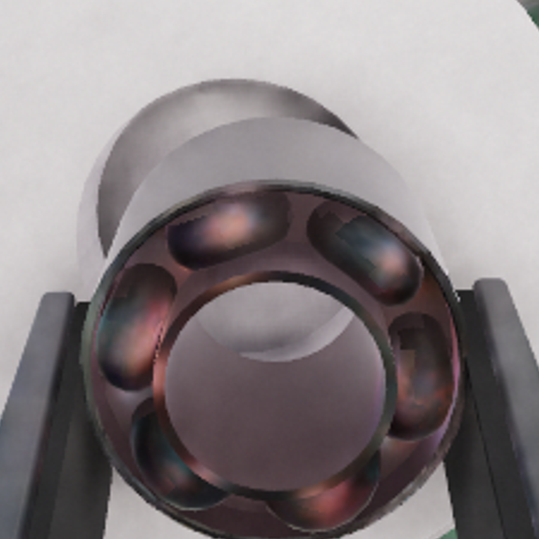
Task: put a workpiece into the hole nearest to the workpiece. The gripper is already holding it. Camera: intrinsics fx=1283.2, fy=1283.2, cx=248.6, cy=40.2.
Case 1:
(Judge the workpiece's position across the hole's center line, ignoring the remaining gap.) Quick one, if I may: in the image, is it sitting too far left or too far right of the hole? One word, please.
right

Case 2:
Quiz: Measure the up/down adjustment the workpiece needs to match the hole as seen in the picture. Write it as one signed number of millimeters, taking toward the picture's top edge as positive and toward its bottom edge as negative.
+4 mm

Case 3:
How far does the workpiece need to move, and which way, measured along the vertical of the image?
4 mm toward the top

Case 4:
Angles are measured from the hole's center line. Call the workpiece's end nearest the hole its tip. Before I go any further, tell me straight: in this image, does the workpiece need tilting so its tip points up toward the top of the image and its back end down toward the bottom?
No

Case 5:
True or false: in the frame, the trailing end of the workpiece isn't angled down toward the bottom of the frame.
False

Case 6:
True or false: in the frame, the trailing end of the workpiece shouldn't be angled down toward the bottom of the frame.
True
